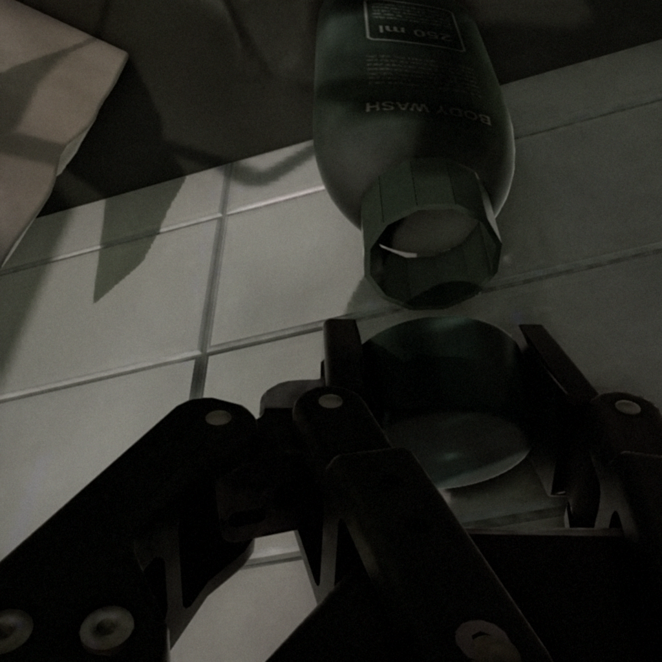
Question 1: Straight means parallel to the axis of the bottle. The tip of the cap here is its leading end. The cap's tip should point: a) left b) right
a
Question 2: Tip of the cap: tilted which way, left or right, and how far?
2° to the right
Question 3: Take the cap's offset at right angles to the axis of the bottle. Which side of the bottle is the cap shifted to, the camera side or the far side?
The far side, 9.6 mm.
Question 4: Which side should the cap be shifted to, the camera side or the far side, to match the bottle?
The camera side, 9.6 mm.
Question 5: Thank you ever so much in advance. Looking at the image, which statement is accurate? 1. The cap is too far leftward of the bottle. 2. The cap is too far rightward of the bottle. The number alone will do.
1
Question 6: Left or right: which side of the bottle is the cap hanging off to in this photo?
left
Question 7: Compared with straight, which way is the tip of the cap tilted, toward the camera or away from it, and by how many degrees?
Toward the camera, 7°
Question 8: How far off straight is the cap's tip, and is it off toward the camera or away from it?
7°, toward the camera
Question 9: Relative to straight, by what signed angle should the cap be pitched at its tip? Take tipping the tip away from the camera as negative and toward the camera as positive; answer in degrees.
-7°
